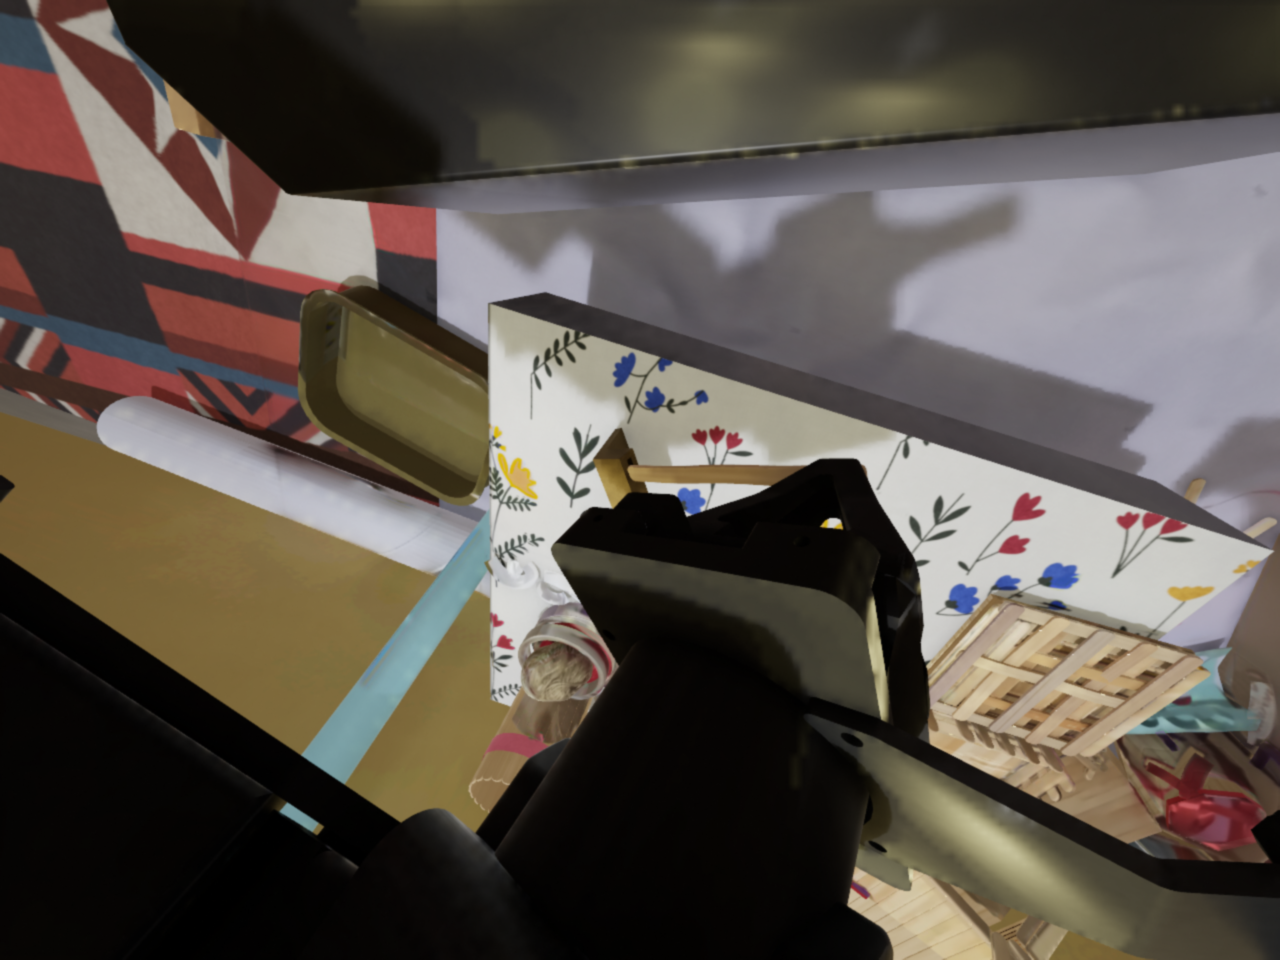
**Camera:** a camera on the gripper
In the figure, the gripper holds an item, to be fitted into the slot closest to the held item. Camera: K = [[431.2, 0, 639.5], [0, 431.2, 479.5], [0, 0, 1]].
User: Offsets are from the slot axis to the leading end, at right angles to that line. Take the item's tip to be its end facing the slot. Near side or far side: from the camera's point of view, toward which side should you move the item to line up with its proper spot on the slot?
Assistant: Far side

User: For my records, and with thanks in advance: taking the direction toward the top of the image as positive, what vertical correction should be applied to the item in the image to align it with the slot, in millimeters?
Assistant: +3 mm

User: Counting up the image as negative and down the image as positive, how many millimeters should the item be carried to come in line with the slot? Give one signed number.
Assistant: -3 mm
